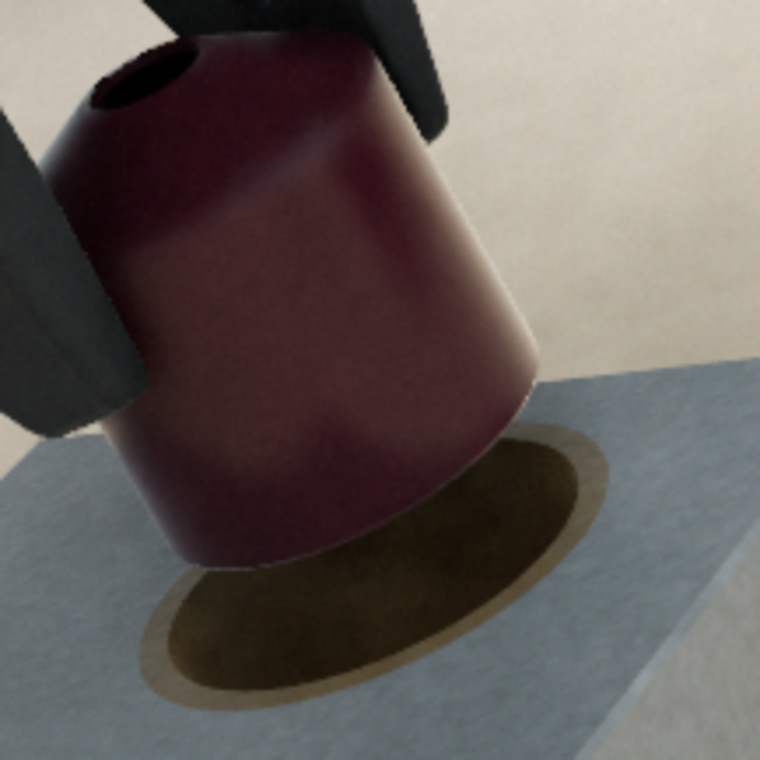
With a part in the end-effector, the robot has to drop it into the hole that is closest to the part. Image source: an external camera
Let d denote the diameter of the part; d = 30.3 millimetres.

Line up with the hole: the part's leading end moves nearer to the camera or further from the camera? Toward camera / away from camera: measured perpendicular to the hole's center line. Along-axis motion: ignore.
nearer

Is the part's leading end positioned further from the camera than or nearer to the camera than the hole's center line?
further

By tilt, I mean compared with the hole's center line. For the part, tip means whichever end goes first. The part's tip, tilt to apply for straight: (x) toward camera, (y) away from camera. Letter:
x

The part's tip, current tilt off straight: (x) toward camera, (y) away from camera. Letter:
y

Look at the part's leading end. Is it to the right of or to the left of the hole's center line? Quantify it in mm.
right, 2.4 mm

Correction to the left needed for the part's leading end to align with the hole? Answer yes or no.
yes

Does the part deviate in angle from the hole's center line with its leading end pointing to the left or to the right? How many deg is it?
right, 4°

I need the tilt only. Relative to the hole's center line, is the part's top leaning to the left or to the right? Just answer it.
left
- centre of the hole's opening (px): [372, 560]
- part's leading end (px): [352, 442]
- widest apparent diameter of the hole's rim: 447 px
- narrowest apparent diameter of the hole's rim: 180 px
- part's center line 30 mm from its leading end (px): [156, 97]
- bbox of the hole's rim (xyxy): [168, 439, 578, 691]
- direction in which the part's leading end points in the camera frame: [0.41, 0.79, 0.45]
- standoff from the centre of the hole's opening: 6.1 mm
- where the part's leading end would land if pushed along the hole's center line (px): [385, 512]
